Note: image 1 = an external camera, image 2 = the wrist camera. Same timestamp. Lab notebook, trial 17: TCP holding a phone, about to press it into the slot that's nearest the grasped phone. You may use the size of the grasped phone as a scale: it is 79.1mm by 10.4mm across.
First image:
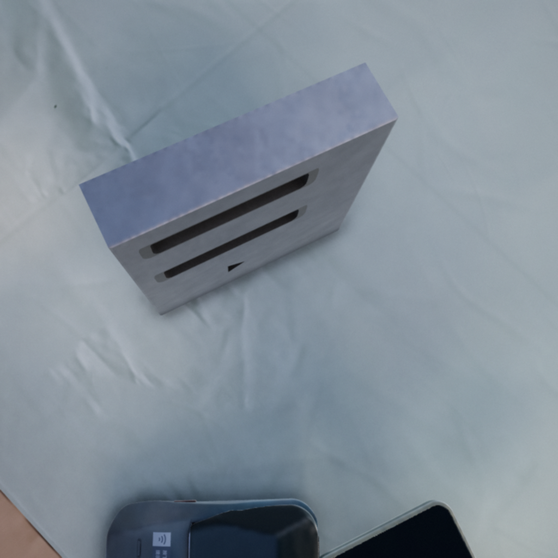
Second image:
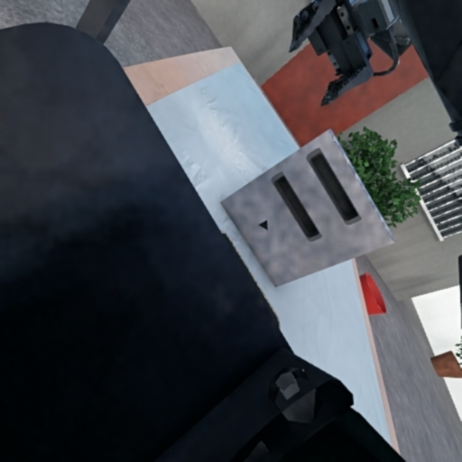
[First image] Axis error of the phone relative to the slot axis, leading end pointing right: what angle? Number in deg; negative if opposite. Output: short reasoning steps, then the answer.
Leading end at (376, 527)
10 mm back along its center line: (385, 546)
If it were straight, that would be at (386, 546)
The difference has a component of 1.0 px left
At about 1.94 px/mm, that's 1.0 / 1.94 = 0.5 mm
Its rear end leans asin(0.5 / 10) = 3° that way, so its leading end points right
=> 3

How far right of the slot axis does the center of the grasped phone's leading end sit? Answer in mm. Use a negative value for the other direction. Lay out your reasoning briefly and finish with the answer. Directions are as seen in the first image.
Leading end at (376, 527), slot at (232, 244)
Gap along the axis ≈ 170.6 mm
Pushed straight in, it lands at (231, 245)
Its miss has a component of 2.4 px left
Scale that way ≈ 1.74 px/mm
Offset = 2.4 / 1.74 = 1.4 mm
=> -1.4

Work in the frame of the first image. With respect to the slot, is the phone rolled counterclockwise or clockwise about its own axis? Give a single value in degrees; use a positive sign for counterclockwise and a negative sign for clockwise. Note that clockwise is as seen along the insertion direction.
0
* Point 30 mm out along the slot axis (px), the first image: (256, 289)
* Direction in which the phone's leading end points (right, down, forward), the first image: [-0.41, -0.88, 0.23]
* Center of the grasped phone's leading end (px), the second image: (248, 278)
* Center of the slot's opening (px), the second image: (296, 207)
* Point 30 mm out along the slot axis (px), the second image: (291, 215)
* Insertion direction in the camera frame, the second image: [0.39, -0.36, 0.85]
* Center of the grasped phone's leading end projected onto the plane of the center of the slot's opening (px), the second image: (294, 207)

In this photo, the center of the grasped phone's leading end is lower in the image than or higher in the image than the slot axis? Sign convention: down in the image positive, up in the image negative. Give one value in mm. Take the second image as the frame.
-0.3
